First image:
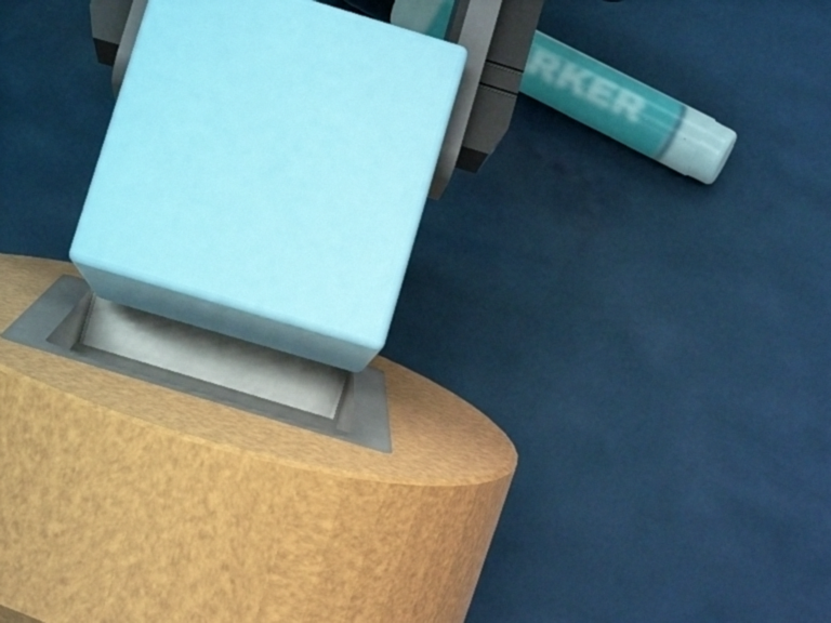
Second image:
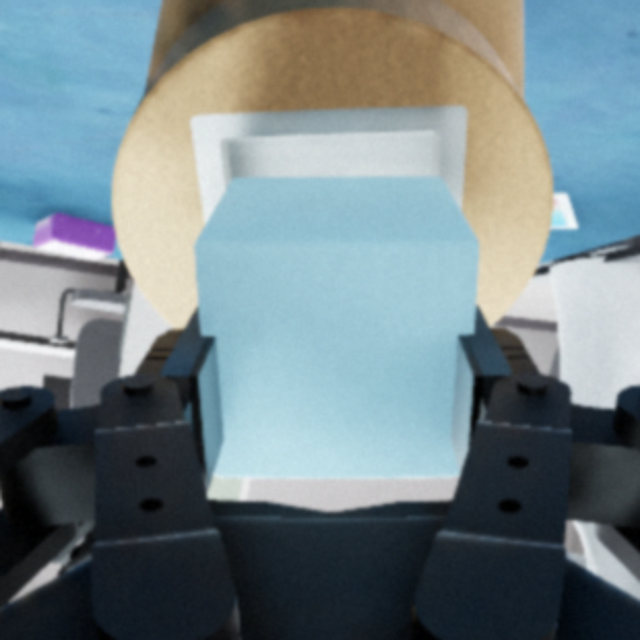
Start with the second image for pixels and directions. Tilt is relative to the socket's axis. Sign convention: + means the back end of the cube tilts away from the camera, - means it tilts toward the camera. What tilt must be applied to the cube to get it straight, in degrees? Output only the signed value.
+16.6
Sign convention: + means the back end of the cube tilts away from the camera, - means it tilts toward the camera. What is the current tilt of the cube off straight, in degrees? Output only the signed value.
-16.6
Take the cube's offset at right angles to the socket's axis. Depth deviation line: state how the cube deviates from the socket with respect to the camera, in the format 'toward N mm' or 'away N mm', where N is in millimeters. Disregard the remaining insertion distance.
away 8.9 mm
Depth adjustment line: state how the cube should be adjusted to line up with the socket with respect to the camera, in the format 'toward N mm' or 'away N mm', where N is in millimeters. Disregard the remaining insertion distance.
toward 8.9 mm
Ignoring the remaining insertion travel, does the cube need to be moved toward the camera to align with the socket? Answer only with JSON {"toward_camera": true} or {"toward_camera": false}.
{"toward_camera": true}
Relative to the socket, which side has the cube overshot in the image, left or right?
Right
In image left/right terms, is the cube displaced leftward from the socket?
No
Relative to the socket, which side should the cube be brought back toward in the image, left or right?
Left
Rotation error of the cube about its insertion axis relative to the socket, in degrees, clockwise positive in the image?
+1.5
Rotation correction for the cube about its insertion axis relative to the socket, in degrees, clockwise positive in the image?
-1.5
